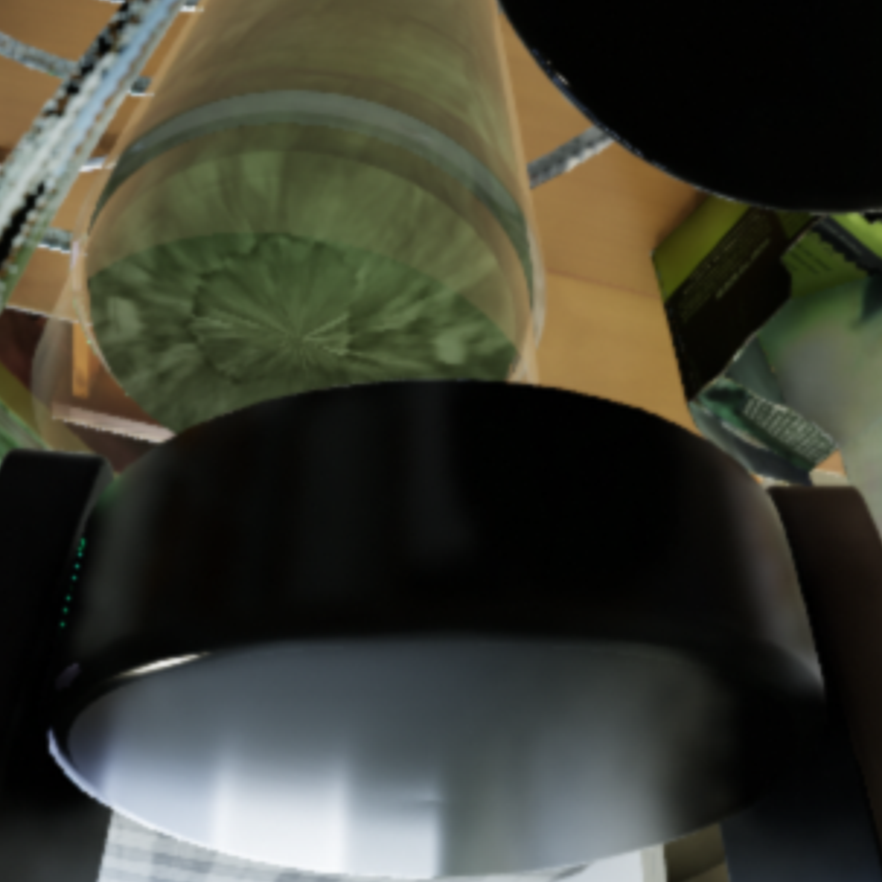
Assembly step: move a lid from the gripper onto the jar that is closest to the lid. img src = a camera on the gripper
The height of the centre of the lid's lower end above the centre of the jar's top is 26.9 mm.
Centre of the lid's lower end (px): (432, 619)
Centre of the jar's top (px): (298, 339)
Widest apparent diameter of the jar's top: 429 px
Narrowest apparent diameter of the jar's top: 318 px
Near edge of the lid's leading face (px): (489, 375)
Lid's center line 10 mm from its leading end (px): (432, 765)
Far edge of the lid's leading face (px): (401, 742)
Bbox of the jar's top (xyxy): [90, 150, 515, 476]
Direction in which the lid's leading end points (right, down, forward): [0.03, -0.67, 0.74]
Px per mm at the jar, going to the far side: 8.6
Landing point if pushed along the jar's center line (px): (432, 337)
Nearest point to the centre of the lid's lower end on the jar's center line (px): (256, 616)
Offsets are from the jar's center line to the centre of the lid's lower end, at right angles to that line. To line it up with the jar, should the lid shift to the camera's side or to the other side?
the other side
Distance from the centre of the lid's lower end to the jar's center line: 1.1 cm
